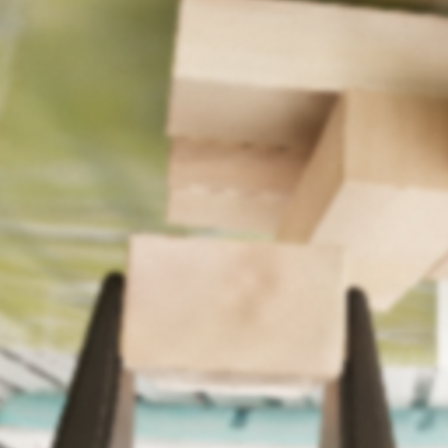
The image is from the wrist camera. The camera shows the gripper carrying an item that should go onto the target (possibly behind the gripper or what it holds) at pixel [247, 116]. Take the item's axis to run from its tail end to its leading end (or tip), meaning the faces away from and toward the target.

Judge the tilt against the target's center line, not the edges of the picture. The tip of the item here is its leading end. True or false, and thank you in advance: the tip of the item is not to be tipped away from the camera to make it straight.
False
